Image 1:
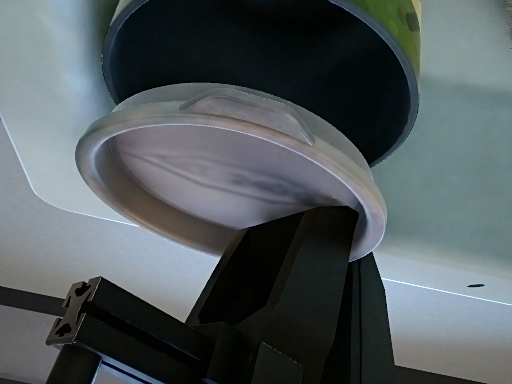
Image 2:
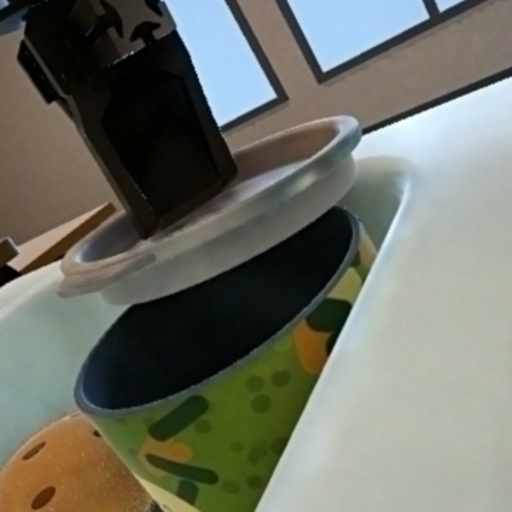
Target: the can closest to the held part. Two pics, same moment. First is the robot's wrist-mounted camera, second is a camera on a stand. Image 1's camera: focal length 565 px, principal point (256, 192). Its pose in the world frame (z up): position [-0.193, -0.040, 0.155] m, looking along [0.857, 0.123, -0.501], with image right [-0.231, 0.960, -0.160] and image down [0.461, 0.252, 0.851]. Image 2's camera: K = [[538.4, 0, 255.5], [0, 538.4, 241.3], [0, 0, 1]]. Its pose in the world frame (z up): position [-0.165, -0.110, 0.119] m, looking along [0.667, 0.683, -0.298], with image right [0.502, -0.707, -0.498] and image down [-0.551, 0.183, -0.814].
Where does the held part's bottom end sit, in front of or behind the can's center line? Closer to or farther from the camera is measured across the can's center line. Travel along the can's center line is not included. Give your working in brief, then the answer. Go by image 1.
Image 1: leading end at (239, 169), can at (256, 104)
Image 2: leading end at (225, 225), can at (213, 293)
Let g be the gap along the axis, d the offset away from image 1's camera, and s the offset to the right in image 1
s ≈ -0.7 mm
In image 1 it looks 14.3 mm out along the axis: 0.78 g + 0.63 d = 14.3
In image 2 it looks 10.0 mm across the axis (right is positive): 0.73 d - 0.68 s = 10.0
Solving: g = 7.8 mm, d = 13.0 mm
Answer: behind

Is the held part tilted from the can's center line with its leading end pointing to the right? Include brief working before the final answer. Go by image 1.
Leading end at (239, 169)
10 mm back along its center line: (227, 211)
If it were straight, that would be at (230, 210)
The difference has a component of 2.8 px to the left
At about 4.85 px/mm, that's 2.8 / 4.85 = 0.6 mm
Its rear end leans asin(0.6 / 10) = 3° that way, so its leading end points to the right
Answer: yes
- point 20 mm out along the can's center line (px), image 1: (239, 188)
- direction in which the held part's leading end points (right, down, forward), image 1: [0.22, -0.87, 0.44]
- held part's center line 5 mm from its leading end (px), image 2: (215, 204)
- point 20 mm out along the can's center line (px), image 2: (156, 208)
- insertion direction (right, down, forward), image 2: [0.50, 0.81, 0.30]
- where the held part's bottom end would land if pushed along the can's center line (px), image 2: (245, 256)
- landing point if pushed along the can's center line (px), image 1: (245, 140)
